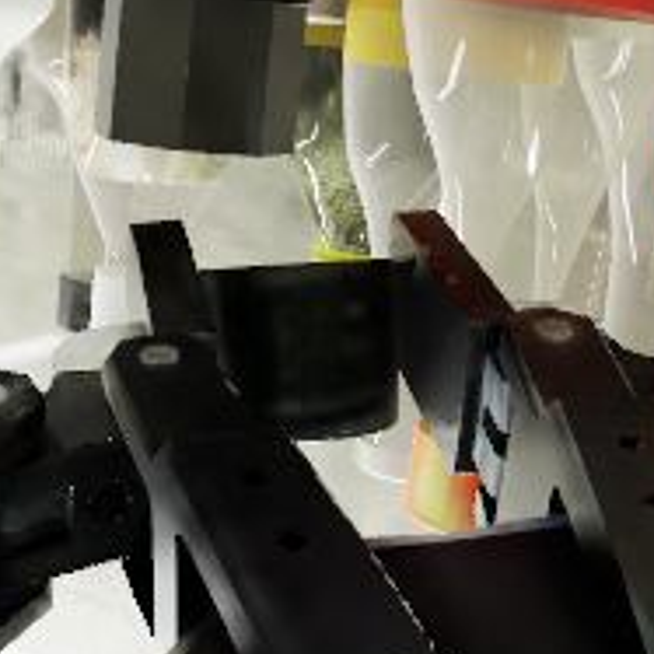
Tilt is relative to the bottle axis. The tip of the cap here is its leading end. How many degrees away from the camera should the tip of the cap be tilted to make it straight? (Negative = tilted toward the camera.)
-11°
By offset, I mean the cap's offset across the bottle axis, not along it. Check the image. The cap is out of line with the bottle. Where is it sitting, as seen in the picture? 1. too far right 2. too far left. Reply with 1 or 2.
1
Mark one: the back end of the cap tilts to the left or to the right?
right
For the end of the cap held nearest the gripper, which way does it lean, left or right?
right
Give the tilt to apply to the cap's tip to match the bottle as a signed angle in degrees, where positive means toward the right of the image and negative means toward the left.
+10°
